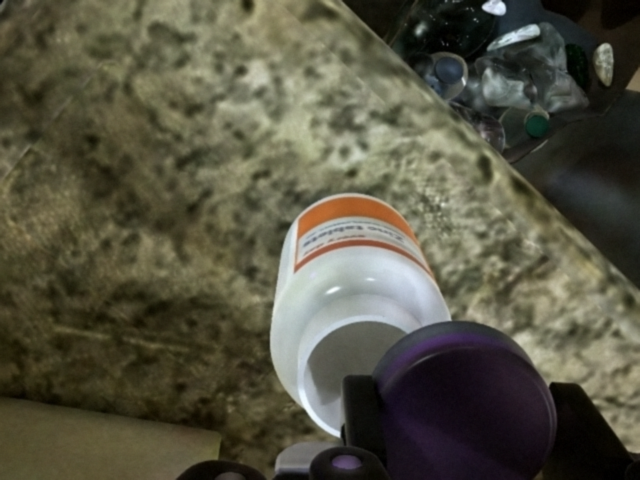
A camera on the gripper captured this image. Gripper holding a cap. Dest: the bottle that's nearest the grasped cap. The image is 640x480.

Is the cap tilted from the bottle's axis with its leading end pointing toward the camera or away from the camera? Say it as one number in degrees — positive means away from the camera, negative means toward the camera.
1

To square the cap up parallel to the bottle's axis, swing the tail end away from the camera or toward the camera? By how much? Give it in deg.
Away, 1°

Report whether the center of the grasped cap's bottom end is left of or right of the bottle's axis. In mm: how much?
Right, 18.1 mm

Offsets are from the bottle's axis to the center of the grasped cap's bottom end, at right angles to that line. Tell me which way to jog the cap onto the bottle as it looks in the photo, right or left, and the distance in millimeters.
Left, 18.1 millimeters
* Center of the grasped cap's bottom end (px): [452, 401]
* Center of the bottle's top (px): [367, 380]
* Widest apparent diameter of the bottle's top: 140 px
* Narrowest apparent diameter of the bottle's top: 127 px
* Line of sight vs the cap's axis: 29°
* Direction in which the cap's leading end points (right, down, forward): [0.00, -0.26, 0.97]
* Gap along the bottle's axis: 13.7 mm
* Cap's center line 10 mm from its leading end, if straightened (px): [460, 424]
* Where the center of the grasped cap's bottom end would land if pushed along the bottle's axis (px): [442, 374]
